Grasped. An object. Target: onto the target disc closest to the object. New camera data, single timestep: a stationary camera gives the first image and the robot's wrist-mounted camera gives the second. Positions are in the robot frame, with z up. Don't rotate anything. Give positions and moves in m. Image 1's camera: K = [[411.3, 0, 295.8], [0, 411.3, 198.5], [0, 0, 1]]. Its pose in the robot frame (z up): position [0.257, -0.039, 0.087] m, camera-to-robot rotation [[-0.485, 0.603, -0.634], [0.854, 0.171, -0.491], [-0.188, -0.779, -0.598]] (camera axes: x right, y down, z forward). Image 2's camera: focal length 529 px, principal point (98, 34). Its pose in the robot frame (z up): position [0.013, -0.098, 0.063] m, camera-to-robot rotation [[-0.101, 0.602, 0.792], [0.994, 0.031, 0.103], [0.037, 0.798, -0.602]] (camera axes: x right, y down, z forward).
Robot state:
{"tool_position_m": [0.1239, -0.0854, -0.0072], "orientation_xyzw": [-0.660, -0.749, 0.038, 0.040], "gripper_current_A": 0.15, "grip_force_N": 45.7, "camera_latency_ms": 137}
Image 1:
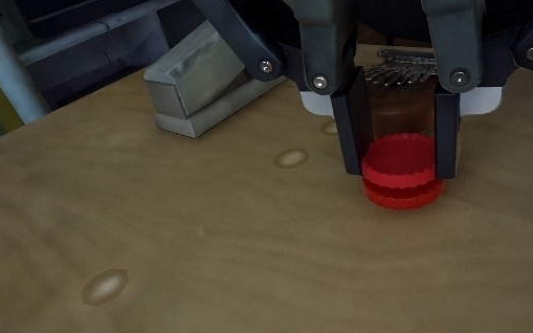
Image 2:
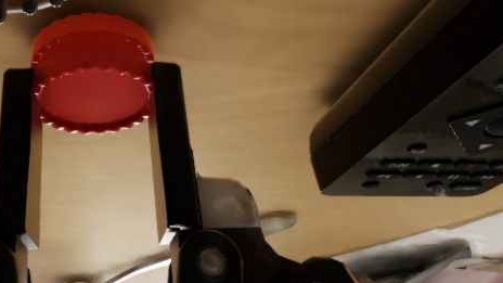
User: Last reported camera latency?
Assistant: 137 ms

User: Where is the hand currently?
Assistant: [0.1239, -0.0854, -0.0072]

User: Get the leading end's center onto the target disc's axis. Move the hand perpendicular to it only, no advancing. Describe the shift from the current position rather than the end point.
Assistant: [-0.0002, -0.0001, 0.0000]
